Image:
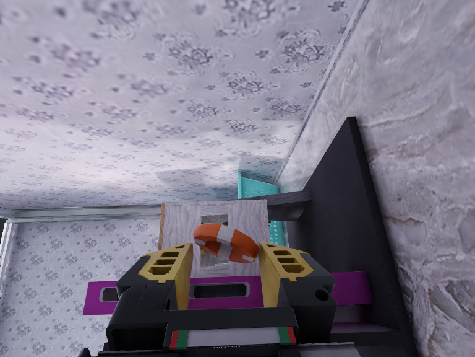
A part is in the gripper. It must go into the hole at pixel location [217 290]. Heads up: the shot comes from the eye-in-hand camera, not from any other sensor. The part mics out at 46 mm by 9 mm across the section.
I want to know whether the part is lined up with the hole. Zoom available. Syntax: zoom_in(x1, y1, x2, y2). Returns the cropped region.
zoom_in(170, 190, 300, 320)
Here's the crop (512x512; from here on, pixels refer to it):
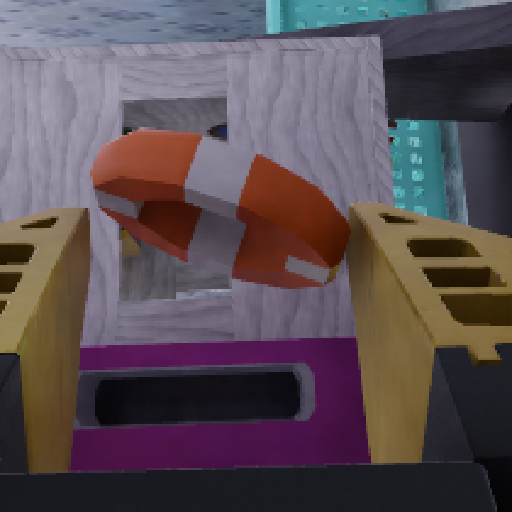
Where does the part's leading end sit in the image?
(217,250)
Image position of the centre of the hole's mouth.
(188,395)
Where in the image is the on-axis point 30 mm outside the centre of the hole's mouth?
(176,390)
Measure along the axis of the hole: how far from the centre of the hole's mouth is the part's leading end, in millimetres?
Can't tell exactly from nearly end-on: roughly 12 to 37 mm. A look from the side would settle it.
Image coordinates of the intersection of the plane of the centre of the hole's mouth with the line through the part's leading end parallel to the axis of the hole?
(222,266)
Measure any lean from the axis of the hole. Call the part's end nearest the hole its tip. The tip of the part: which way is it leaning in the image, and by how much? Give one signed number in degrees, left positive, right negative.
3°
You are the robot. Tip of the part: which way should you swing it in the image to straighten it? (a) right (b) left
a
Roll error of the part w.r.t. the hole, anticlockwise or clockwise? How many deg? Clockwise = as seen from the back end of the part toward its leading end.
20° clockwise
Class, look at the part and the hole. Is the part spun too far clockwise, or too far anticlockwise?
clockwise
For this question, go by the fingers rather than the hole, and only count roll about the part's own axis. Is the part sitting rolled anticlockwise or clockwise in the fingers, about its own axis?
clockwise
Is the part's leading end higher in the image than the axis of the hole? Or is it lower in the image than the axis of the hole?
higher
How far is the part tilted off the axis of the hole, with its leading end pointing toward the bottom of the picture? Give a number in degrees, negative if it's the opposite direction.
7
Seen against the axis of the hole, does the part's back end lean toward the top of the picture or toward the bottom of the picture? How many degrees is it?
7° up
